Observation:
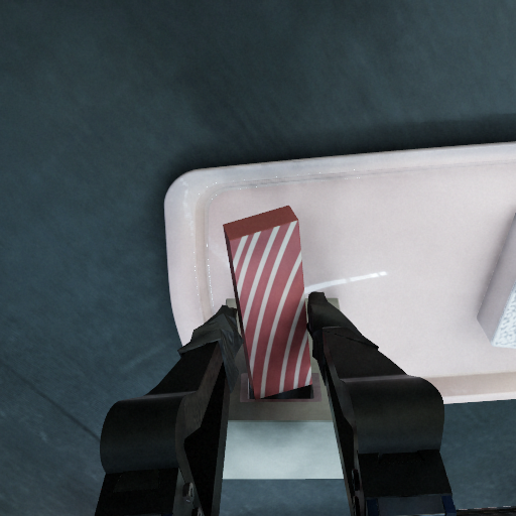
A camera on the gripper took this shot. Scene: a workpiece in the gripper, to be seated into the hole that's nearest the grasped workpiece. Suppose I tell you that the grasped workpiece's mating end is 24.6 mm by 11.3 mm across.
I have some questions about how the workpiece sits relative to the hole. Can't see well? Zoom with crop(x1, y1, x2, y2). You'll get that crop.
crop(150, 210, 420, 480)
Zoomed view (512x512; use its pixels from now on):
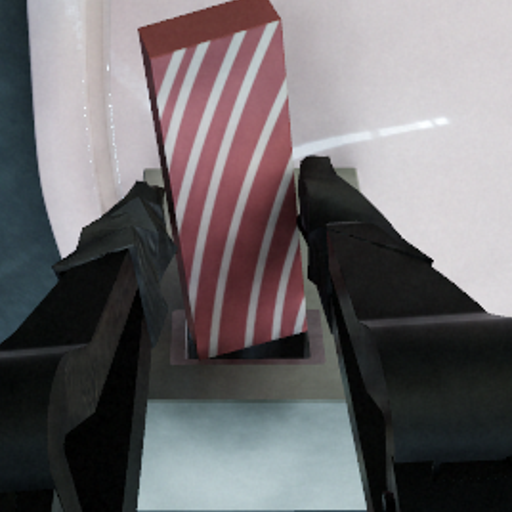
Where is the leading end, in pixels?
(246, 328)
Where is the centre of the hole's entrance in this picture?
(246, 336)
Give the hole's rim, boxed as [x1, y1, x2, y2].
[184, 314, 310, 359]
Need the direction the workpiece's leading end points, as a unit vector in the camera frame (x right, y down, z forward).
[0.12, 0.84, 0.53]
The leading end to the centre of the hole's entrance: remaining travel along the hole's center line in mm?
1.9 mm
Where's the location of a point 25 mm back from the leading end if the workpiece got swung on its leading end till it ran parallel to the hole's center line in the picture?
(247, 238)
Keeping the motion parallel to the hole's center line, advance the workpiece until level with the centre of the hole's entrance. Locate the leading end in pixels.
(246, 334)
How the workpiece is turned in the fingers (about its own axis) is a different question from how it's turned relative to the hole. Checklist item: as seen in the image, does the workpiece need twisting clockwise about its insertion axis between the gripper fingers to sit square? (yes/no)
Yes
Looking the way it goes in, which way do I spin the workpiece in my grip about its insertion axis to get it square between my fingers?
Clockwise
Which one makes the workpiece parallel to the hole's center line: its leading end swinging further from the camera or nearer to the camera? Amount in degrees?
2° nearer
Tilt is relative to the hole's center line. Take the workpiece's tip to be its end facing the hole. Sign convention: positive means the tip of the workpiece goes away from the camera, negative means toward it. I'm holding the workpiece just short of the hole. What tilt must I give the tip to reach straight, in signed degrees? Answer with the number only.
-2
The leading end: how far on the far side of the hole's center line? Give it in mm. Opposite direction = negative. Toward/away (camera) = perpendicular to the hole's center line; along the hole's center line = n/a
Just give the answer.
+0.4
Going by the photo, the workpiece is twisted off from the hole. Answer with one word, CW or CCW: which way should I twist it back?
CW
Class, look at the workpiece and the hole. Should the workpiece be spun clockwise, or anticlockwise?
clockwise
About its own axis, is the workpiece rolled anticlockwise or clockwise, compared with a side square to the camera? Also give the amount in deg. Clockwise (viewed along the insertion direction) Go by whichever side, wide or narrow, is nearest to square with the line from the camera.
11° anticlockwise
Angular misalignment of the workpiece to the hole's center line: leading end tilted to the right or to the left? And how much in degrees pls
6° right
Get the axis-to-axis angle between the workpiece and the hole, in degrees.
6
